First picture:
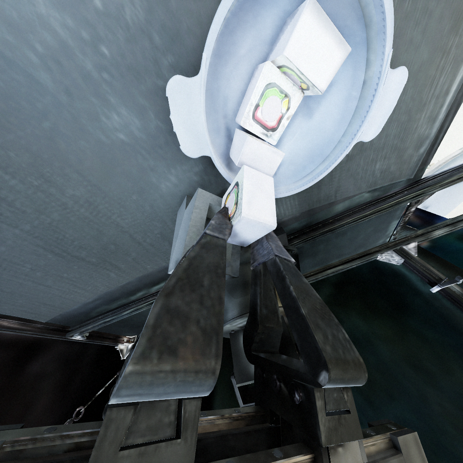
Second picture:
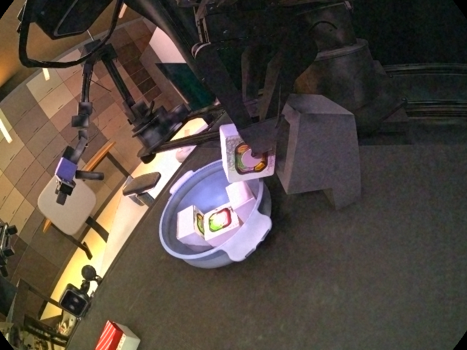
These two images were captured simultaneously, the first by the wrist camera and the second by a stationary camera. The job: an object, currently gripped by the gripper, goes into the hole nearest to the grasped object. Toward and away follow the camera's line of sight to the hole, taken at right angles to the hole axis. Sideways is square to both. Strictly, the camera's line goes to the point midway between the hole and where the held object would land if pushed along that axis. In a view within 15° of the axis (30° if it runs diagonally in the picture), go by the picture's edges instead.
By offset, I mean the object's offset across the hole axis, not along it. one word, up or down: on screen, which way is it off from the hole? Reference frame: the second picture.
down
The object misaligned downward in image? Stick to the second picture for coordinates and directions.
Yes
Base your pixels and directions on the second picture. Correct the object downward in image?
No
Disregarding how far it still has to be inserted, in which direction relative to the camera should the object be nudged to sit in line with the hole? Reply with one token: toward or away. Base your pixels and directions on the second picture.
toward
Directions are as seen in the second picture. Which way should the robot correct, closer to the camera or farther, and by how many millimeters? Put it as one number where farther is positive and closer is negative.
-10.5 mm
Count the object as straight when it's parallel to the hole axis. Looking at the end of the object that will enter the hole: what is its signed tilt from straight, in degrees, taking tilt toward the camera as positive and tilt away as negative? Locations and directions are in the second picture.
-5°
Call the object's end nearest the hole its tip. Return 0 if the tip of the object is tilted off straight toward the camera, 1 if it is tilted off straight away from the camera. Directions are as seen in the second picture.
1
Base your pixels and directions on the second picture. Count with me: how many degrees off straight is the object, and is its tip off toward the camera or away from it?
5 degrees, away from the camera.
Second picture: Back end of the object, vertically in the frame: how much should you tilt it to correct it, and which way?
4°, up
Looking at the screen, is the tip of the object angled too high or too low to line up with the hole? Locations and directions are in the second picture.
Too high
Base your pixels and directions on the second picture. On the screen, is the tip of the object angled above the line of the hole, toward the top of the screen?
Yes
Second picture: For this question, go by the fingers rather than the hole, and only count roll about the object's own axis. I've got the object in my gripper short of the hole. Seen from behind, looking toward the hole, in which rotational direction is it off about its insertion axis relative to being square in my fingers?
Counter-clockwise
